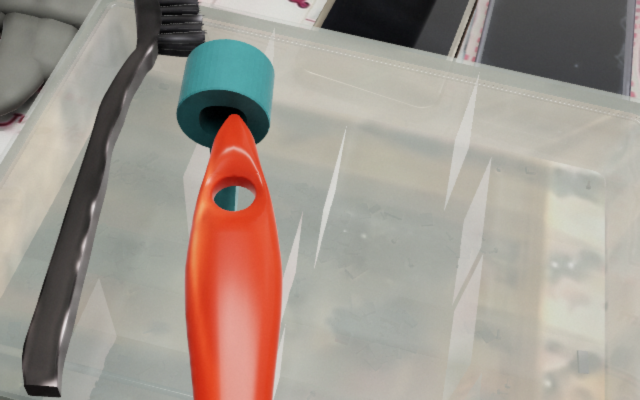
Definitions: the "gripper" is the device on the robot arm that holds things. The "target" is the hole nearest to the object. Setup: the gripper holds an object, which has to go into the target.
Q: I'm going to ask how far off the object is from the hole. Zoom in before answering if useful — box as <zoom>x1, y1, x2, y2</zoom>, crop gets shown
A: <zoom>160, 50, 350, 240</zoom>
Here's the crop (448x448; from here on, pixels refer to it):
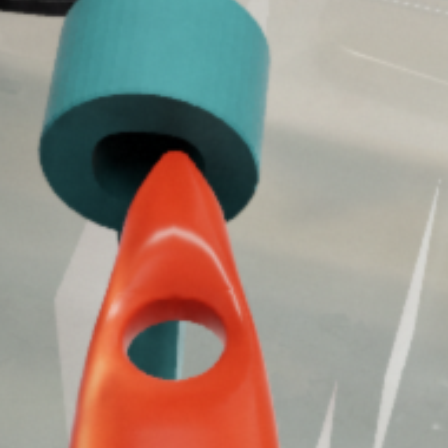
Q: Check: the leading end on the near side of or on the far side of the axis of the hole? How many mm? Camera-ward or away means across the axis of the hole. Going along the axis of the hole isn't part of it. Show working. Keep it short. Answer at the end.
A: Leading end at (176, 160), hole at (149, 169)
Gap along the axis ≈ 0.5 mm
Pushed straight in, it lands at (176, 157)
Its miss has a component of 15.8 px to the near side
Scale that way ≈ 5.75 px/mm
Offset = 15.8 / 5.75 = 2.7 mm
So: Near side, 2.7 mm
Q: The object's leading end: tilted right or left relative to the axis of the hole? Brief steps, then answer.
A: Leading end at (176, 160)
30 mm back along its center line: (175, 375)
If it were straight, that would be at (147, 376)
The difference has a component of 27.0 px right
At about 9.65 px/mm, that's 27.0 / 9.65 = 2.8 mm
Its tail end leans asin(2.8 / 30) = 5° that way, so its leading end points left
So: Left
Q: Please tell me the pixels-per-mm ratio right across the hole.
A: 8.8
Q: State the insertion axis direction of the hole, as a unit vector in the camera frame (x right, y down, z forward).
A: [0.03, -0.81, 0.58]
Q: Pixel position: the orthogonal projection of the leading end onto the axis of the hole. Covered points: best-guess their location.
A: (148, 172)
